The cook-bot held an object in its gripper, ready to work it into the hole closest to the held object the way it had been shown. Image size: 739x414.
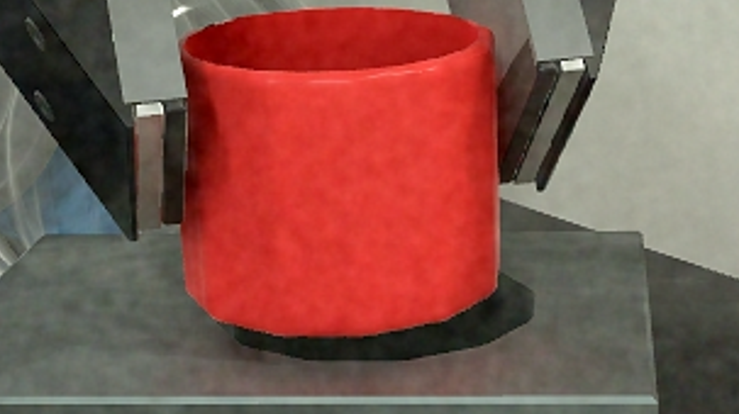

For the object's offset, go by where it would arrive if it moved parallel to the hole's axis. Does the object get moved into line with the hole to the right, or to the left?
right
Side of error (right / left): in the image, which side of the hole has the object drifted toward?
Left
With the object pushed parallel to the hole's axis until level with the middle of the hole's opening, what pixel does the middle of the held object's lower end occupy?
(347, 310)
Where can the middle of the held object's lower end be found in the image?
(345, 284)
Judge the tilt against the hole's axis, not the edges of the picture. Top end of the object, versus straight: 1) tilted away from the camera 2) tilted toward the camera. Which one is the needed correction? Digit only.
1
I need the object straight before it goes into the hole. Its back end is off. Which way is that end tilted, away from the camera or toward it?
Toward the camera.
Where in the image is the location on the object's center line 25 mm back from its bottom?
(332, 70)
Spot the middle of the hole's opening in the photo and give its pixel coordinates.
(378, 306)
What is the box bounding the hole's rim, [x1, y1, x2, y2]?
[216, 259, 534, 361]
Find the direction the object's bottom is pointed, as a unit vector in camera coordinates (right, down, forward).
[0.02, 0.92, 0.39]
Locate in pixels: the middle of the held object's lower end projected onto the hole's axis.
(376, 279)
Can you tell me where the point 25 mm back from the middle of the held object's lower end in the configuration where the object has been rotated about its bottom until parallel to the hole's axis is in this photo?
(333, 67)
